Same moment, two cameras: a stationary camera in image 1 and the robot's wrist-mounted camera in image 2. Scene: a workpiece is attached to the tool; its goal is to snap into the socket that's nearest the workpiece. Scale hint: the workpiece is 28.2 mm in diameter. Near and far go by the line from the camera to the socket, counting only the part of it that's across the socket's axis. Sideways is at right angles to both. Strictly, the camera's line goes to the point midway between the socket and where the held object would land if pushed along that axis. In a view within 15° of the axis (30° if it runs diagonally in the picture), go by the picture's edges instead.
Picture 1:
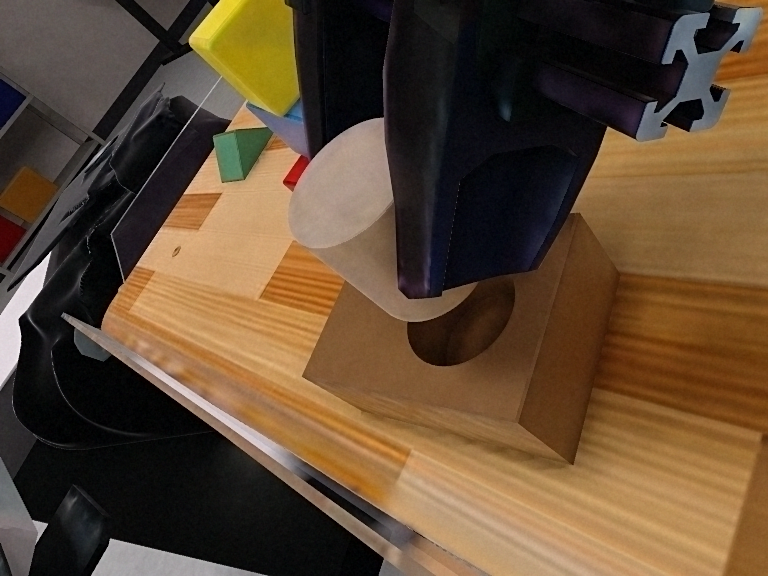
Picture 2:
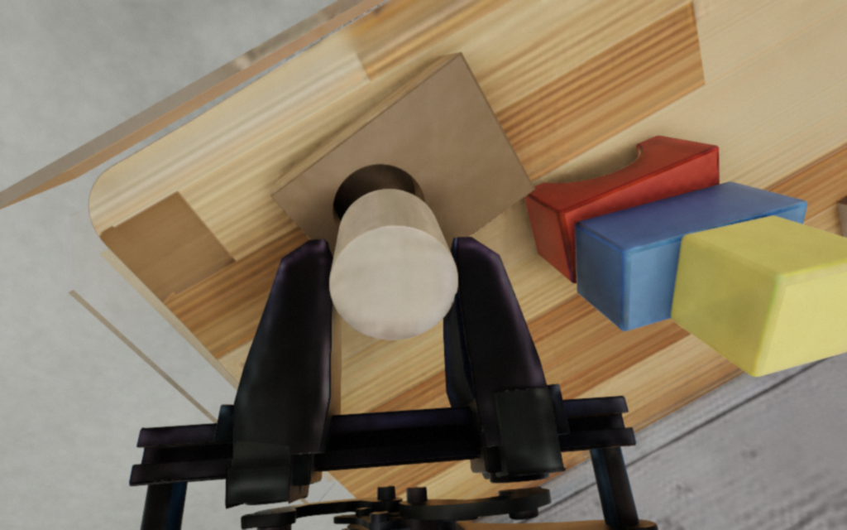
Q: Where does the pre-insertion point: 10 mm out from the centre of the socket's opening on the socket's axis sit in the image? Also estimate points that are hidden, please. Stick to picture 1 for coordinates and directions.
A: (434, 287)

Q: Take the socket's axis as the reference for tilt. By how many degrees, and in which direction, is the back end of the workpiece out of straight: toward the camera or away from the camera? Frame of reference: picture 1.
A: 5°, toward the camera

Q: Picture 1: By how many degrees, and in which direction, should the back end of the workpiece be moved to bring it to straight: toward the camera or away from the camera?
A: 5°, away from the camera

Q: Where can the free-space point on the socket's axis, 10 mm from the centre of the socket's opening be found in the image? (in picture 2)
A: (384, 221)

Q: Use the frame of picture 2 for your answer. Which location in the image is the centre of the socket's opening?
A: (380, 211)

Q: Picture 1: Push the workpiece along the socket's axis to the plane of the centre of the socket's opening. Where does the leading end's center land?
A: (466, 297)

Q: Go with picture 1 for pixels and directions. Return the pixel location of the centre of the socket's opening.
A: (457, 308)

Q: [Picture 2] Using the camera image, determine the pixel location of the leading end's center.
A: (389, 237)

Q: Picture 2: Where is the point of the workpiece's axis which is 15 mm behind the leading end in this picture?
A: (391, 259)

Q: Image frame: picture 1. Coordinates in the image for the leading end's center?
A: (430, 263)

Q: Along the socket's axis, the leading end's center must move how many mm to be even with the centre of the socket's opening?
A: 15 mm

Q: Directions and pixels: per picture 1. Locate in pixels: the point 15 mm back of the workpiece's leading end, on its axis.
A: (392, 225)

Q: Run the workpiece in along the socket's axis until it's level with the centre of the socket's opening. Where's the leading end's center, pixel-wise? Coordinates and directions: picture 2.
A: (383, 221)
